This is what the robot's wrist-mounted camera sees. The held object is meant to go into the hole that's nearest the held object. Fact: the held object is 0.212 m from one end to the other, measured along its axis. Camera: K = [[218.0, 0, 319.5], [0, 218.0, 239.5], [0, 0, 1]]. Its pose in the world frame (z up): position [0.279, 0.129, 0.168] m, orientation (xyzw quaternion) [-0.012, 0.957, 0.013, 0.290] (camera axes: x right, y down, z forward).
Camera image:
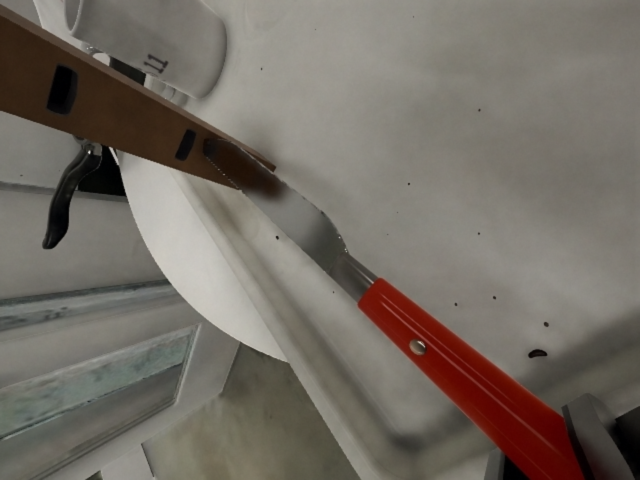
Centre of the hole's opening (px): (186, 145)
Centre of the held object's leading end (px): (204, 141)
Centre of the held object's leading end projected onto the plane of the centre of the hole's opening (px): (203, 140)
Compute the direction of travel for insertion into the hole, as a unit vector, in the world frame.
[0.81, -0.58, 0.00]
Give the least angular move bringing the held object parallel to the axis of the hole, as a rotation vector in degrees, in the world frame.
[1, 1, -1]
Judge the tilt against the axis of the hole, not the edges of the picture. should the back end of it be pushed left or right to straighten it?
left
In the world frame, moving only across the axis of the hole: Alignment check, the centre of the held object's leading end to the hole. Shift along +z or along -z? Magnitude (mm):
8 mm +z
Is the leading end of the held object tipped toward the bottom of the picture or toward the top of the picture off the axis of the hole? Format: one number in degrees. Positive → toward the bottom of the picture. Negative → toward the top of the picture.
0.0
